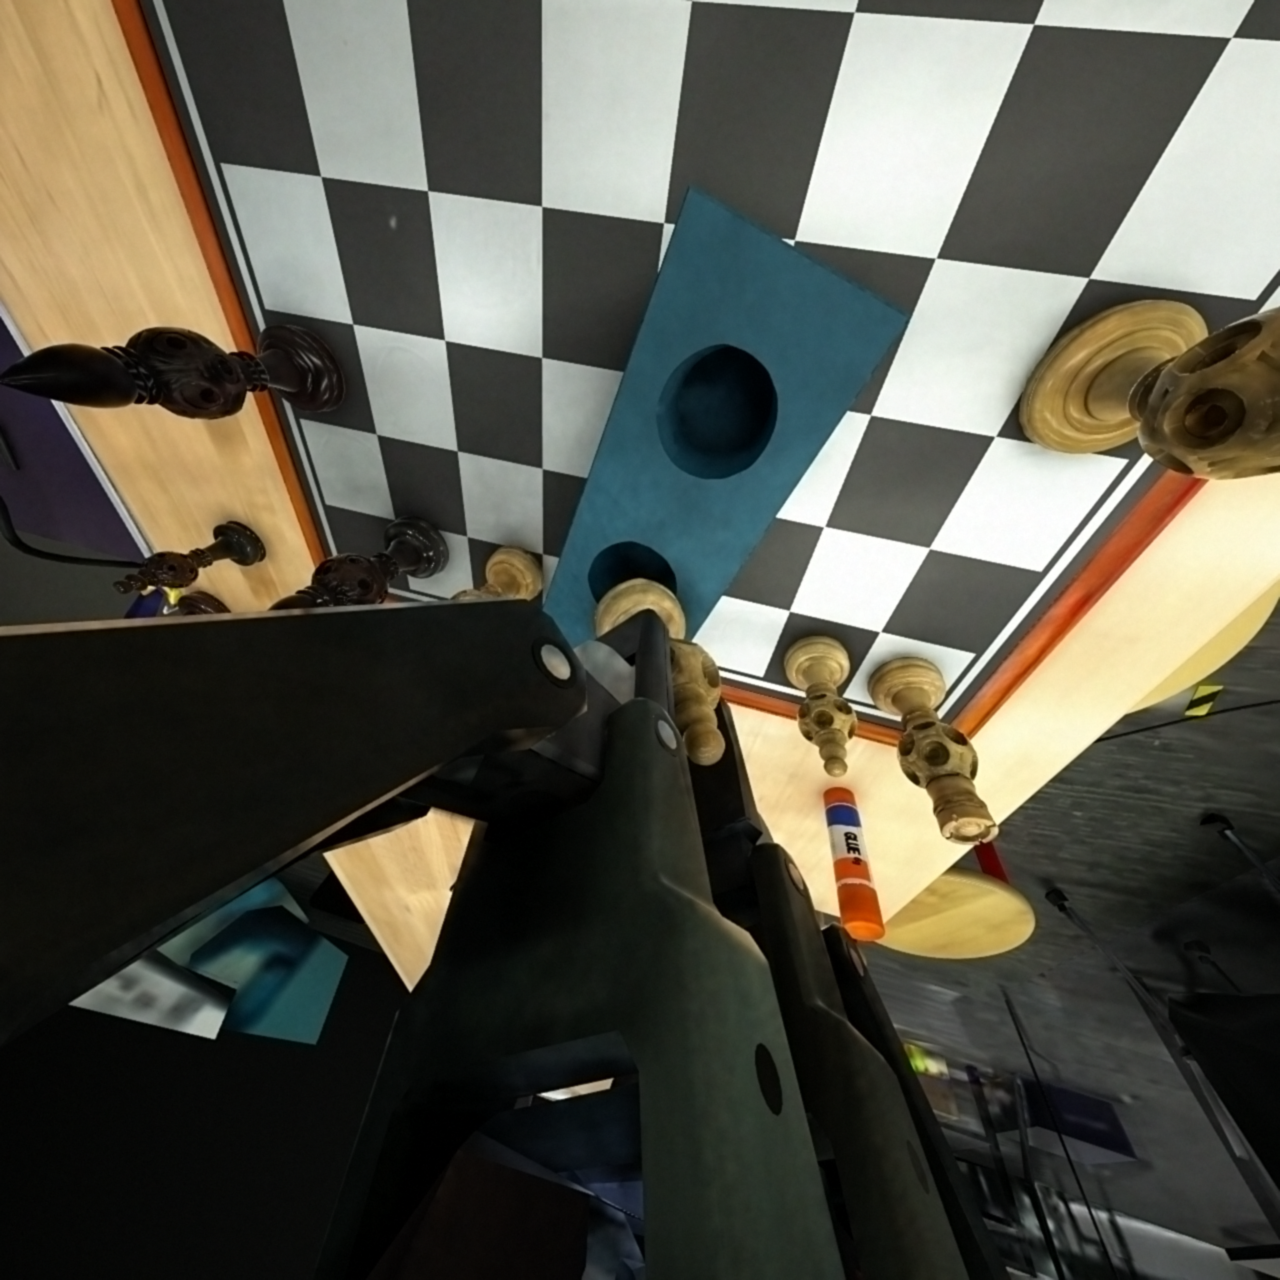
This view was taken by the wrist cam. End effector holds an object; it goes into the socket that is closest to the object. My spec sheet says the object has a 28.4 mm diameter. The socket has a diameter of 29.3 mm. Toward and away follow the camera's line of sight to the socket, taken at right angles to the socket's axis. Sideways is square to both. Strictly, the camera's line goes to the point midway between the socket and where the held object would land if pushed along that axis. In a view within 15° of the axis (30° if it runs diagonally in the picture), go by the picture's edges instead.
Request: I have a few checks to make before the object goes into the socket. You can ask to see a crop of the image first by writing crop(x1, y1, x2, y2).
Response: crop(320, 470, 750, 900)
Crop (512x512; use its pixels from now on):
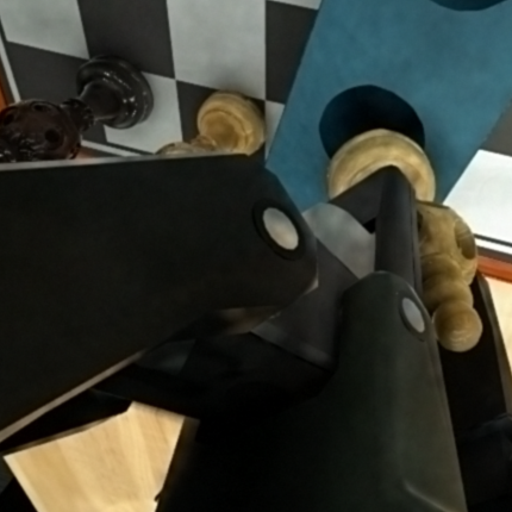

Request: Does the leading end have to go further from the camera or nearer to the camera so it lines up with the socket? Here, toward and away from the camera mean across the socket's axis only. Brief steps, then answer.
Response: Leading end at (378, 180), socket at (371, 137)
Gap along the axis ≈ 7.6 mm
Pushed straight in, it lands at (384, 166)
Its miss has a component of 20.3 px further from the camera
Scale that way ≈ 3.09 px/mm
Offset = 20.3 / 3.09 = 6.6 mm
So: Nearer

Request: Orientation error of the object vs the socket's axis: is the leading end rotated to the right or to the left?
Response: Left

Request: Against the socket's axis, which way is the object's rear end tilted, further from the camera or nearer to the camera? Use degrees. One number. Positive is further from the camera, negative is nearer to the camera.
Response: -21
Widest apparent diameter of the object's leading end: 106 px
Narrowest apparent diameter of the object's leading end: 97 px
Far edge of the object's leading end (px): (360, 227)
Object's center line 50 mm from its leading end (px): (428, 274)
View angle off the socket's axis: 30°
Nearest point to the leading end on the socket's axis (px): (363, 150)
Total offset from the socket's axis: 9.5 mm
